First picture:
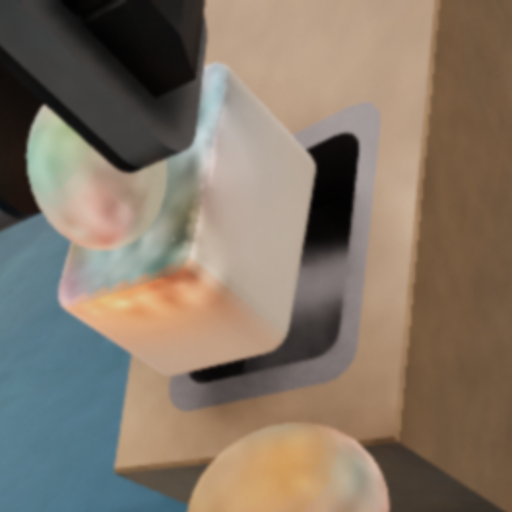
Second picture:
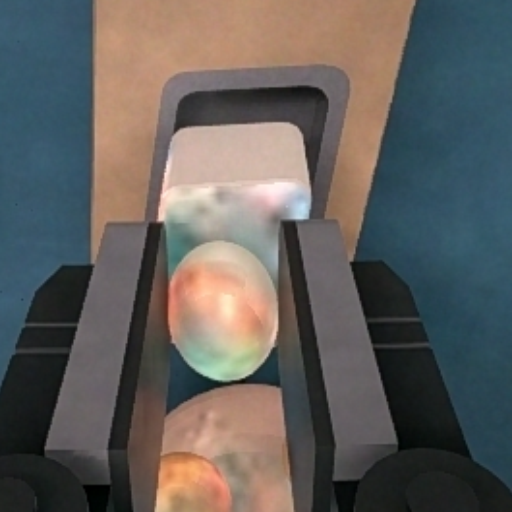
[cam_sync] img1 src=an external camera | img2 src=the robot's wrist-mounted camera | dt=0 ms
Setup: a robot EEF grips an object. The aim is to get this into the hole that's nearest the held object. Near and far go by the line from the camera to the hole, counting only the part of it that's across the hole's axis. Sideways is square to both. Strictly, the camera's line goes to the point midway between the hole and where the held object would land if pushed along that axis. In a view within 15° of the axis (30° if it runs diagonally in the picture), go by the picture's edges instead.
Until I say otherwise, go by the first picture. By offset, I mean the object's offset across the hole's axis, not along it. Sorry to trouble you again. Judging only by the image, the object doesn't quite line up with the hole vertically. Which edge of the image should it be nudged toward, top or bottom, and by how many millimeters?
Top, 3.5 mm
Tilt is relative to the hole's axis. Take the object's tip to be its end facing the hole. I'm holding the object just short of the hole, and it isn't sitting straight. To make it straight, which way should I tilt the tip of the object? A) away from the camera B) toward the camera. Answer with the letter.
A
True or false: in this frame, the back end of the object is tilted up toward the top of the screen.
True
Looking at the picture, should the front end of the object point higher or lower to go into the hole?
higher
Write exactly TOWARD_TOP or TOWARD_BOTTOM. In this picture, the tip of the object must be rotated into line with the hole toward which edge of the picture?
TOWARD_TOP
